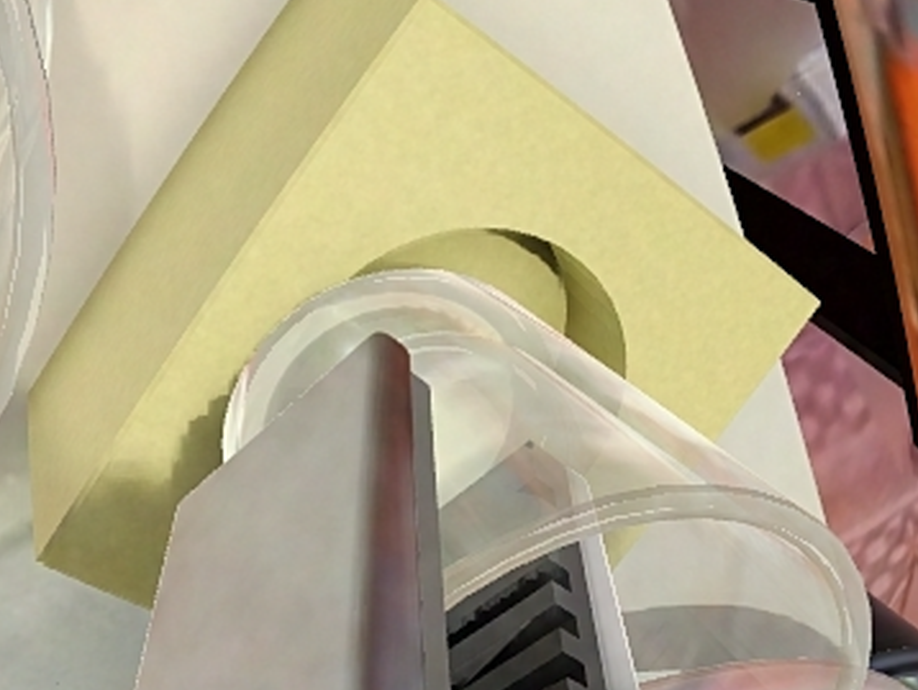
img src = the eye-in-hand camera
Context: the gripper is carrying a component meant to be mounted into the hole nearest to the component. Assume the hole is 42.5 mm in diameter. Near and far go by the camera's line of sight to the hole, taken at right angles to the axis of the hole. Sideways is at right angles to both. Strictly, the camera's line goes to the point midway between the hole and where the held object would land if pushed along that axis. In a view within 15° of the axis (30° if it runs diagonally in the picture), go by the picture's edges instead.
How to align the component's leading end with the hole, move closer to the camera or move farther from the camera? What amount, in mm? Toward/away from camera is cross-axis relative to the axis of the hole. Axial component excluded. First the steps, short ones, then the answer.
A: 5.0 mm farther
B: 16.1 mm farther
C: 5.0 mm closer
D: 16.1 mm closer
Leading end at (391, 424), hole at (459, 403)
Gap along the axis ≈ 3.5 mm
Pushed straight in, it lands at (383, 409)
Its miss has a component of 37.1 px closer to the camera
Scale that way ≈ 7.37 px/mm
Offset = 37.1 / 7.37 = 5.0 mm
=> A
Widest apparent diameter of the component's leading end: 341 px
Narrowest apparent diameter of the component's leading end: 285 px
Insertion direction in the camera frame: [-0.35, -0.39, 0.85]
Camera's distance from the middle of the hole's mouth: 13.7 cm
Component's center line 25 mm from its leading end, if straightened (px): (469, 552)
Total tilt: 0°
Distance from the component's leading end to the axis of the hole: 9.1 mm
